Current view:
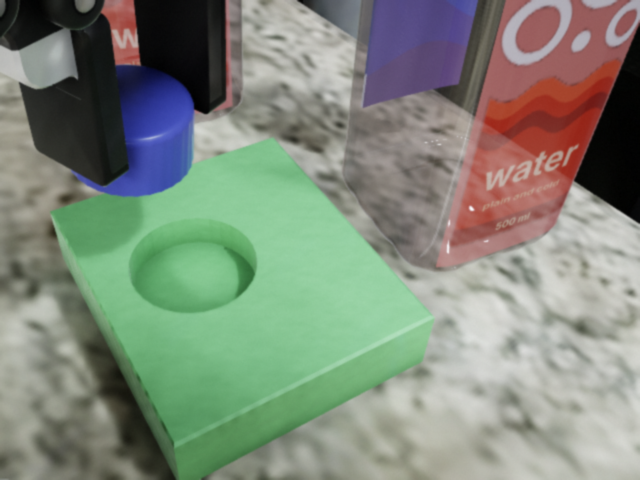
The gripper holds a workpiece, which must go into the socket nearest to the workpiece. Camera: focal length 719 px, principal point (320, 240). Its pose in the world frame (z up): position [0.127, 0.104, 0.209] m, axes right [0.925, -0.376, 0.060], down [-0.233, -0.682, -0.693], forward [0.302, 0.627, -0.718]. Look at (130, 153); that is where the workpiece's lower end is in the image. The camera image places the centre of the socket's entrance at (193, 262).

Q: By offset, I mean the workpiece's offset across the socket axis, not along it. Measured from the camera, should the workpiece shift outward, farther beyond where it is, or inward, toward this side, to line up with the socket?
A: Inward

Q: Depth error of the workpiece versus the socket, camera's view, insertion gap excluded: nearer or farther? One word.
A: farther

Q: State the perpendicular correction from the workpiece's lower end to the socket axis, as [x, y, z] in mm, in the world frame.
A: [10.3, -13.5, 0.0]
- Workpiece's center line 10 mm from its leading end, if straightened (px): (125, 120)

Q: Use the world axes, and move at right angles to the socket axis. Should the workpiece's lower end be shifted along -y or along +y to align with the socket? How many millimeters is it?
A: 13.5 mm -y
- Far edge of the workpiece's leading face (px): (127, 113)
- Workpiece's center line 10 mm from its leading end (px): (130, 121)
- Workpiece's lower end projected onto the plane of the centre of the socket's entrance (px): (144, 237)

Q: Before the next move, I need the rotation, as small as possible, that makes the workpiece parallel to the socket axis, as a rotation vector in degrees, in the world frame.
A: [-4, -5, 0]
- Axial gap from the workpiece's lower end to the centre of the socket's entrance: 30.5 mm

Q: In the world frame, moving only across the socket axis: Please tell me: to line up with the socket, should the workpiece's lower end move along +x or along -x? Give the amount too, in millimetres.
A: 10.3 mm +x
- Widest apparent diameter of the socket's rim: 129 px
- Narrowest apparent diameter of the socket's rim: 94 px
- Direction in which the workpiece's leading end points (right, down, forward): [-0.17, 0.66, 0.73]

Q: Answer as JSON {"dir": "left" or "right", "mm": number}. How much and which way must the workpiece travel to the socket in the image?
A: {"dir": "right", "mm": 12.2}

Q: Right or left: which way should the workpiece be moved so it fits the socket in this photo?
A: right

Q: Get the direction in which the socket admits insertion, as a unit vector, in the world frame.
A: [0.00, 0.00, -1.00]

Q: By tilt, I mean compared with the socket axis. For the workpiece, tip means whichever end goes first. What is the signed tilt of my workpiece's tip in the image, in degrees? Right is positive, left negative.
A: -6°

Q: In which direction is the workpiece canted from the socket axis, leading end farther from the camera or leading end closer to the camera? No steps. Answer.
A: Farther

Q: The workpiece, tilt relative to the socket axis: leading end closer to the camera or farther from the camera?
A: Farther
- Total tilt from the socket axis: 7°
